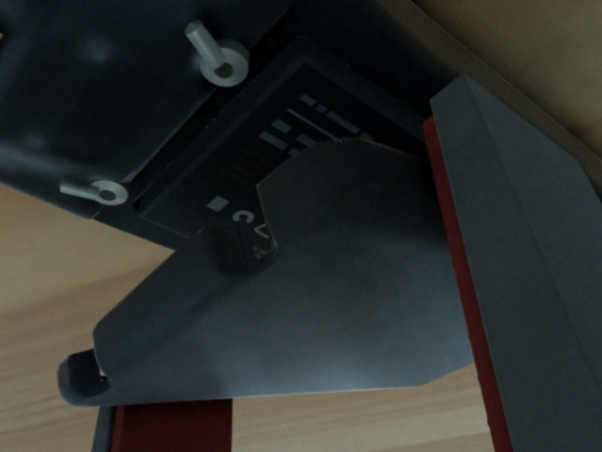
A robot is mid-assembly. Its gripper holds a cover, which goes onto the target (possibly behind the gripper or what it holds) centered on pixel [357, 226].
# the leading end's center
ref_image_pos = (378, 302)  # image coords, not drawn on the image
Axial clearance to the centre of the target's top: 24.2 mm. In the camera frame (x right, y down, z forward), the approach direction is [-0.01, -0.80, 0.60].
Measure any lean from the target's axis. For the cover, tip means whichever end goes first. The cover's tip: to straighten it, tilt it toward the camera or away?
Away, by 11°.
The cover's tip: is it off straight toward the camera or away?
Toward, by 11°.
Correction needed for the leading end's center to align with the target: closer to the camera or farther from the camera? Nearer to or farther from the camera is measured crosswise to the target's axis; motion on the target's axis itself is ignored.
farther
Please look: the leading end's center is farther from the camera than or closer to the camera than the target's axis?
closer
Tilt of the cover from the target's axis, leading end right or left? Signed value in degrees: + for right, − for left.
-13
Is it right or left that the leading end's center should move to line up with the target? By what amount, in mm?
left, 2.7 mm
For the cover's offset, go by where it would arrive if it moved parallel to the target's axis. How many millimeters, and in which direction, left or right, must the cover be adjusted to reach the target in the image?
2.7 mm, left
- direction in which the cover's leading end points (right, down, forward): [-0.26, -0.86, 0.45]
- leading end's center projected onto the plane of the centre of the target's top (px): (368, 192)
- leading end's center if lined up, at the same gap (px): (365, 332)
